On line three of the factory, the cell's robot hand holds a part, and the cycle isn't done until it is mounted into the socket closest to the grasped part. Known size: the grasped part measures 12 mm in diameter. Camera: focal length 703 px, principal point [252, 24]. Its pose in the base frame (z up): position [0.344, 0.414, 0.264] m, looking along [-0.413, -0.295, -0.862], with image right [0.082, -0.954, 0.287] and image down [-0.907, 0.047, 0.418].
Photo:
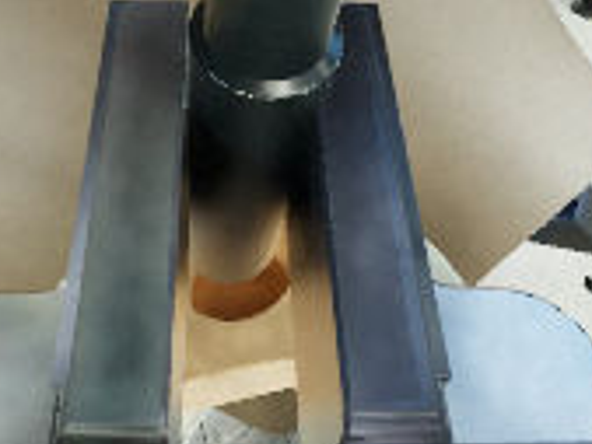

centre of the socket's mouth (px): [231, 250]
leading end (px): [228, 237]
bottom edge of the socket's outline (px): [230, 321]
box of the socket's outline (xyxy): [165, 185, 297, 321]
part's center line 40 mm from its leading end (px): [260, 63]
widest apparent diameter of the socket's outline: 136 px
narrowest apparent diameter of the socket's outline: 131 px
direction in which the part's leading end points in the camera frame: [-0.09, 0.60, 0.80]
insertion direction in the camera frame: [0.03, 0.52, 0.85]
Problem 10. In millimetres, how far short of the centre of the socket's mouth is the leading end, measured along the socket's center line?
Can't tell exactly from nearly end-on: roughly 0 to 10 mm. A side view would help.
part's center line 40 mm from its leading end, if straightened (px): [199, 102]
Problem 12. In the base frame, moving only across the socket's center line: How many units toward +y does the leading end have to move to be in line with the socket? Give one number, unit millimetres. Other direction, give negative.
-0.1
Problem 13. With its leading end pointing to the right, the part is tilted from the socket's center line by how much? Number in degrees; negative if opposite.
-7
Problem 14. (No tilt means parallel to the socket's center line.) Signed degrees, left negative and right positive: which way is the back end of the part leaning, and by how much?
+7°
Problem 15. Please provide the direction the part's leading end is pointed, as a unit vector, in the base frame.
[-0.88, -0.12, -0.46]
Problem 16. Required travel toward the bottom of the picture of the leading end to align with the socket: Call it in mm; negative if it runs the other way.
0.0
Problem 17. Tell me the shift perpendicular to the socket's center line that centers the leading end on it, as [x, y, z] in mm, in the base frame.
[0.0, -0.1, 0.0]
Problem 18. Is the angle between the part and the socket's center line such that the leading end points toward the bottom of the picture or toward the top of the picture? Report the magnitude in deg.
down, 5°
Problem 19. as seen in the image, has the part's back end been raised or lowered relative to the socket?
it's been raised.
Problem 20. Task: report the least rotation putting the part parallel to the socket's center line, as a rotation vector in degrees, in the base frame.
[-3, -4, 7]
